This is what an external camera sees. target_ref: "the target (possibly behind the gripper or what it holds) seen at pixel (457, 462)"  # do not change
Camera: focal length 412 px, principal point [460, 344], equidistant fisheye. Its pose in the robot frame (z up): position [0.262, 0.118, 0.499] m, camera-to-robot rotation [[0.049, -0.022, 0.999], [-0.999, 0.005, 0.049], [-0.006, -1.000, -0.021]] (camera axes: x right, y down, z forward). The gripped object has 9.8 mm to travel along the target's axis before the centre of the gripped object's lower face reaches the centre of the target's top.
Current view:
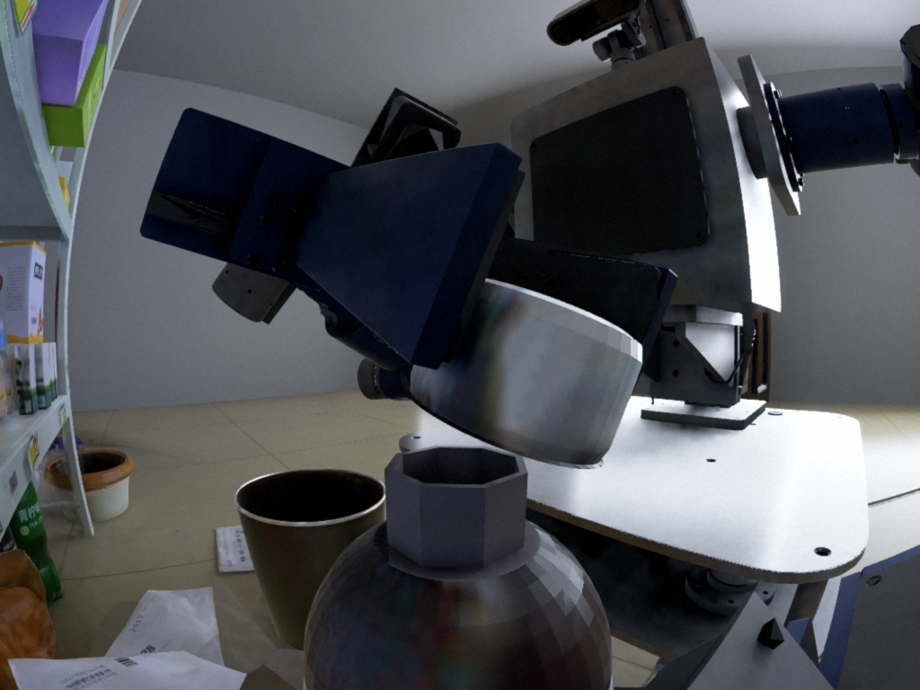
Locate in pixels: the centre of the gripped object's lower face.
[505, 422]

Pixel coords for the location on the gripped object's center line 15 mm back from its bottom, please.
[540, 330]

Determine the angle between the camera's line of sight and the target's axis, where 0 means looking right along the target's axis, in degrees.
72 degrees

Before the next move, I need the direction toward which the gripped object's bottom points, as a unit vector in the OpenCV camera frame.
[-0.34, 0.94, 0.05]

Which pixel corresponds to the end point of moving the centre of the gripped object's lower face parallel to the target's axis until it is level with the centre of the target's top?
[504, 483]

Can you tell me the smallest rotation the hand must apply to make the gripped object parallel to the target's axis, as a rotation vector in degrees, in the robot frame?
[-20, 1, 0]

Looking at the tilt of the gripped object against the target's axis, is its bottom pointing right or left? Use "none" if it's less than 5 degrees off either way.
left

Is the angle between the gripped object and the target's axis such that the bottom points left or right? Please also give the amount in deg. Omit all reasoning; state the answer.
left, 20 degrees

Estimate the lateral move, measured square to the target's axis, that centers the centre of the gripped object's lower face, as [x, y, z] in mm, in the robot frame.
[10.8, 8.0, 0.0]

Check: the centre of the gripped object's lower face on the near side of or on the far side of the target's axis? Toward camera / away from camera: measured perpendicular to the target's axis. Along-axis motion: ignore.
near side

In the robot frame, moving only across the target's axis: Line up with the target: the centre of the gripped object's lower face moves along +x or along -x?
+x

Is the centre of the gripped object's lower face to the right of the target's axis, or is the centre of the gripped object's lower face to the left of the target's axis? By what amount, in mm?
right, 8.0 mm

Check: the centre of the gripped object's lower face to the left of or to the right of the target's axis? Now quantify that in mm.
right, 8.0 mm
